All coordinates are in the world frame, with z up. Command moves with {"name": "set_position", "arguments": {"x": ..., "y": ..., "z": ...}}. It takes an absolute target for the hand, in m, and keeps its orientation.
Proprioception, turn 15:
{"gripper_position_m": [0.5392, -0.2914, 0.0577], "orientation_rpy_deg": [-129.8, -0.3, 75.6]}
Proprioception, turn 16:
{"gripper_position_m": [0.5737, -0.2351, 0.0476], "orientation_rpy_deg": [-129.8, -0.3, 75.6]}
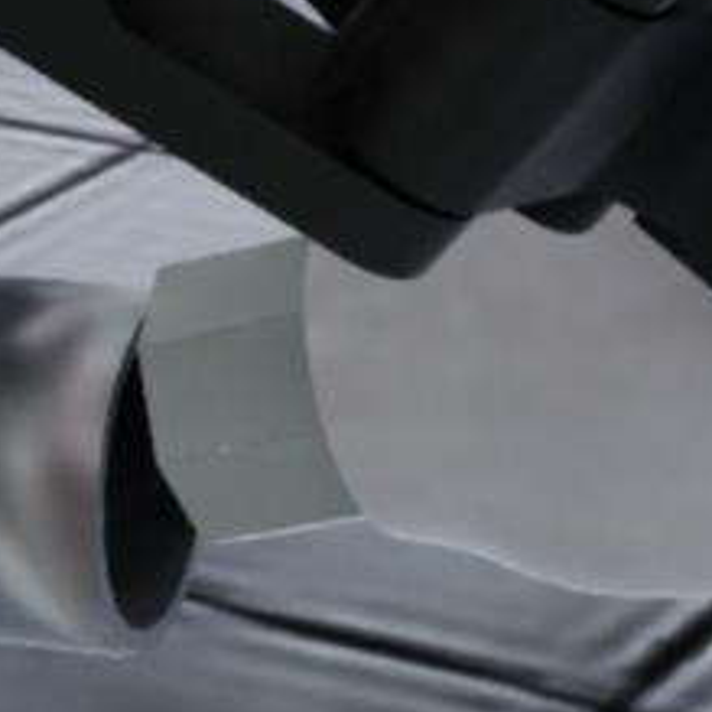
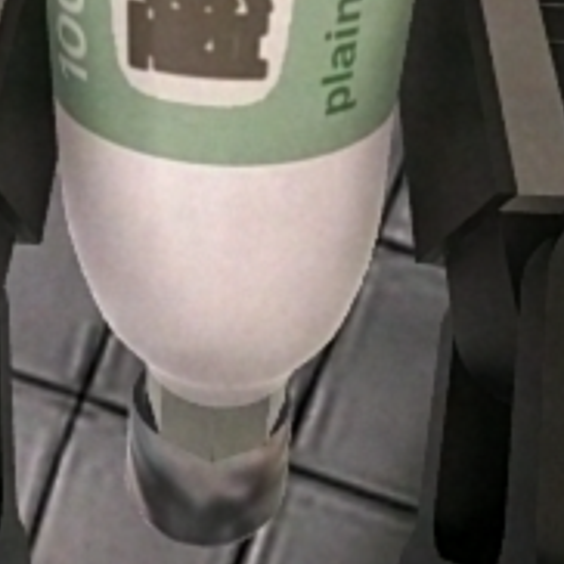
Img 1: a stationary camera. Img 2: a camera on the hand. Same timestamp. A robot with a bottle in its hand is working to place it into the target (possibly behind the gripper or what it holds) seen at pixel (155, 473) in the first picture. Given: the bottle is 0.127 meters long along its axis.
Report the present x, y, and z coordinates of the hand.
[0.5737, -0.2351, 0.0476]
